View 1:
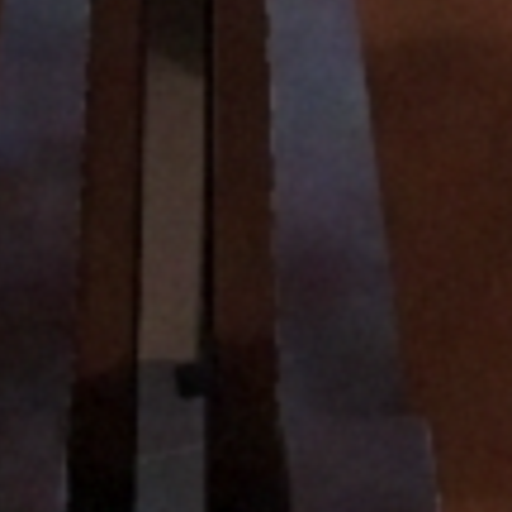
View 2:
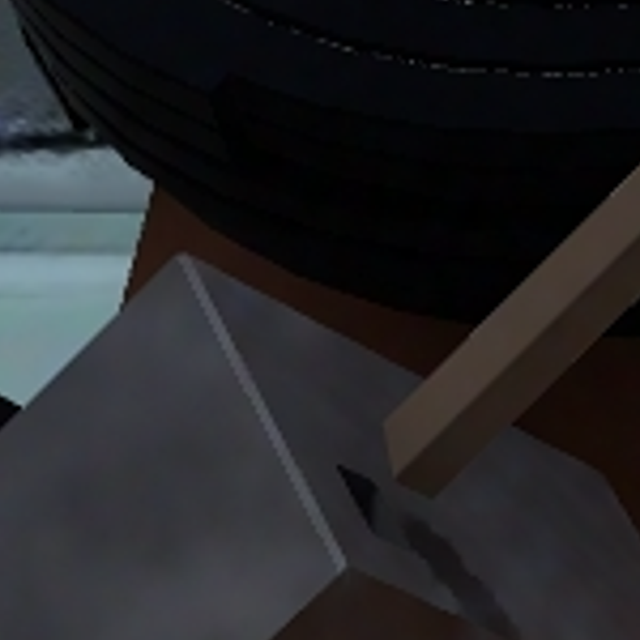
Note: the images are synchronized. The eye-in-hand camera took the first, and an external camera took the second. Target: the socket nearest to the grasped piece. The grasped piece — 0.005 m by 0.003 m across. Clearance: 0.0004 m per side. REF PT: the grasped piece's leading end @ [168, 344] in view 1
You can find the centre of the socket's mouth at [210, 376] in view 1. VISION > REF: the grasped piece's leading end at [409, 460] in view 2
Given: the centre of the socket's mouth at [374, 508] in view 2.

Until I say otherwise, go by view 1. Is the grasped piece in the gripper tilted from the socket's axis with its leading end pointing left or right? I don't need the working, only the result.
left
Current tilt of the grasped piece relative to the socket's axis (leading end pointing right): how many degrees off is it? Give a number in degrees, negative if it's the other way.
-7.0
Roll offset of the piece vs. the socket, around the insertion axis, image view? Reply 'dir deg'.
cw 12.8
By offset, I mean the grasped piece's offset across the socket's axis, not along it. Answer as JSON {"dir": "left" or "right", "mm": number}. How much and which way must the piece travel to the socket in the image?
{"dir": "right", "mm": 2.9}
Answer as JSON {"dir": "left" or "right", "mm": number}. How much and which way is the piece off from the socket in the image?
{"dir": "left", "mm": 2.9}
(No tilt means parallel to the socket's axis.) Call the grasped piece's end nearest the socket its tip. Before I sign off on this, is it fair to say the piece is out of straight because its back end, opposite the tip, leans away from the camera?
No
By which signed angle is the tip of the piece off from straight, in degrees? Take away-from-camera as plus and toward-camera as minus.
+9.1°
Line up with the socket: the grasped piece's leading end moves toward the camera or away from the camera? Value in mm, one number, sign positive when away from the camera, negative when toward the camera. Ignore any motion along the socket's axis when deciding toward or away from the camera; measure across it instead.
-2.2
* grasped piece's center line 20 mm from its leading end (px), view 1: [172, 191]
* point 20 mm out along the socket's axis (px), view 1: [179, 198]
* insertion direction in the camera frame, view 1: [0.13, 0.70, 0.70]
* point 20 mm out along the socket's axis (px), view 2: [630, 266]
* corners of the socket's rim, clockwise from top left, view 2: [334, 462], [376, 483], [414, 555], [372, 535]
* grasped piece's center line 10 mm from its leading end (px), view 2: [522, 348]
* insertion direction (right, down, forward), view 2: [-0.68, 0.67, 0.29]
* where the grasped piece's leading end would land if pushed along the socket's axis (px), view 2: [381, 486]
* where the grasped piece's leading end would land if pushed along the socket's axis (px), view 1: [171, 362]
